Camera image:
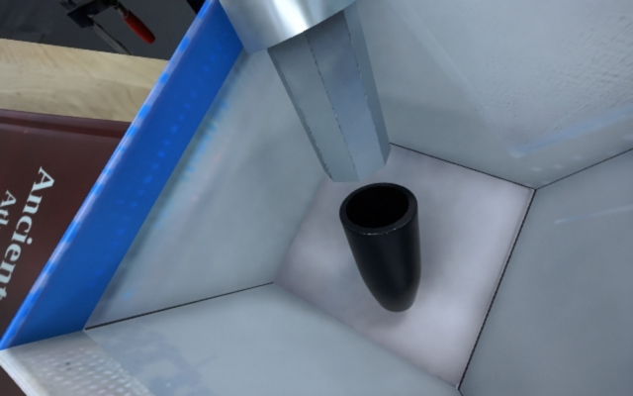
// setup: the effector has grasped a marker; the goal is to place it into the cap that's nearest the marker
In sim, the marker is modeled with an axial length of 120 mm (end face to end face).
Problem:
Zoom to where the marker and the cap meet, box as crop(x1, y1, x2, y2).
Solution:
crop(170, 0, 540, 370)
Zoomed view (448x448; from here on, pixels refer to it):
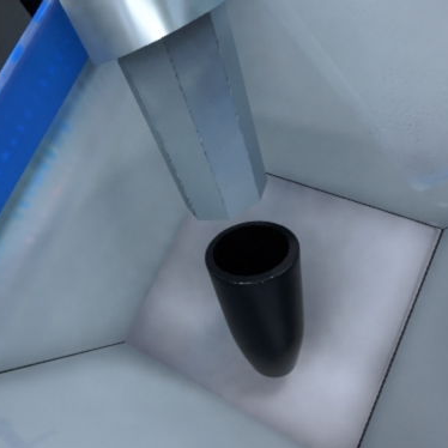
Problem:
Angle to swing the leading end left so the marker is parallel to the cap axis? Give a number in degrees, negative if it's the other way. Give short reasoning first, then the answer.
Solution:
Leading end at (225, 193)
20 mm back along its center line: (188, 93)
If it were straight, that would be at (199, 86)
The difference has a component of 11.5 px left
At about 6.49 px/mm, that's 11.5 / 6.49 = 1.8 mm
Its back end leans asin(1.8 / 20) = 5° that way, so its leading end points right
Final answer: 5
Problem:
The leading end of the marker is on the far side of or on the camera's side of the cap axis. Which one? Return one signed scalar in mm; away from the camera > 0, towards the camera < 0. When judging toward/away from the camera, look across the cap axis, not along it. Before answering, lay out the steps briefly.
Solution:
Leading end at (225, 193), cap at (249, 248)
Gap along the axis ≈ 17.8 mm
Pushed straight in, it lands at (241, 258)
Its miss has a component of 8.1 px towards the camera
Scale that way ≈ 2.86 px/mm
Offset = 8.1 / 2.86 = 2.8 mm
Final answer: -2.8
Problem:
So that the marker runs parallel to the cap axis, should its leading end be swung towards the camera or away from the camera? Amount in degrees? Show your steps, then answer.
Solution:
If it were straight, the marker would be seen about 60° from end-on
It's seen about 56° from end-on
Its back end leans 60 - 56 = 4° towards the camera, so its leading end points away from the camera
Final answer: towards, 4 deg
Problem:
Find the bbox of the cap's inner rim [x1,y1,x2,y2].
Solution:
[212, 225, 289, 276]
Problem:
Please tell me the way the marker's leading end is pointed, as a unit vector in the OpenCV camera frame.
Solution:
[0.38, 0.69, 0.62]
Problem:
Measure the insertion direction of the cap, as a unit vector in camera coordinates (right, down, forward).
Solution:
[0.30, 0.76, 0.58]
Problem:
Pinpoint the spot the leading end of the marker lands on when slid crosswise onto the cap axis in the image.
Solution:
(235, 183)
